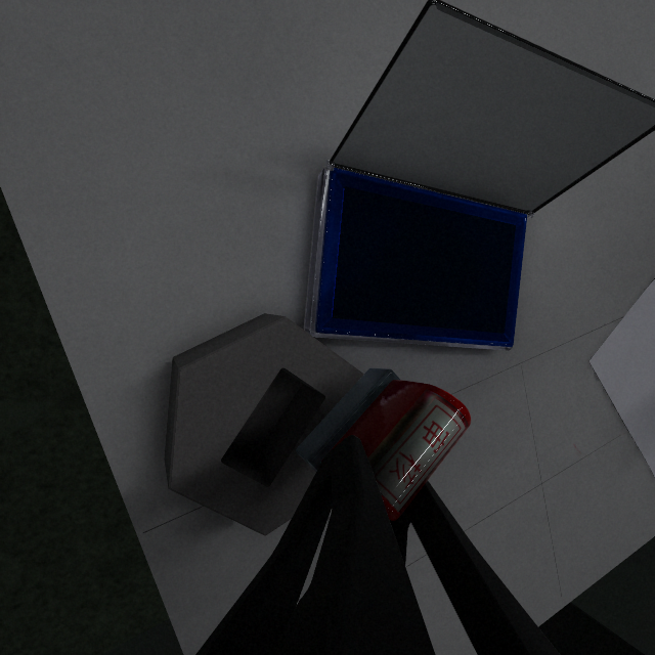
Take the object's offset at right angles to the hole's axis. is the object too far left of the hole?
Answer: no
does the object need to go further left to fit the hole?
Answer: yes
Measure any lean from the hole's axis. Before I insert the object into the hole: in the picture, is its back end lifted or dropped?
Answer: Lifted
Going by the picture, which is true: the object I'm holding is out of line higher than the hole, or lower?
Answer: higher
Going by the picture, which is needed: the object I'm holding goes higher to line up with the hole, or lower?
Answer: lower
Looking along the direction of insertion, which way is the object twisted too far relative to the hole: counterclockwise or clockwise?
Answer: clockwise
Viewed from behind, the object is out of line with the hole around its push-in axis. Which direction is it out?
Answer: Clockwise
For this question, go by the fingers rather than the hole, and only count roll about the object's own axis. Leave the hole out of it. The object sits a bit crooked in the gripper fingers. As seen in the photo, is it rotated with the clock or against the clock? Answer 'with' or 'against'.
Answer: with
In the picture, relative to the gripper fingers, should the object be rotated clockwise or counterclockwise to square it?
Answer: It should be rotated counterclockwise.
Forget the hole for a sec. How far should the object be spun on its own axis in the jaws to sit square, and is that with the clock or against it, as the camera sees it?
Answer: 13 degrees against the clock
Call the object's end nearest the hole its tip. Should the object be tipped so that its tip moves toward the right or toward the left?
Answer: Its tip should move toward the left.
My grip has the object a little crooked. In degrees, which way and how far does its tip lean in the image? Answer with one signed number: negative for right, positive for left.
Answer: -4°
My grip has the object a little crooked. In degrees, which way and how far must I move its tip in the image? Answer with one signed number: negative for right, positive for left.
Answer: 4°
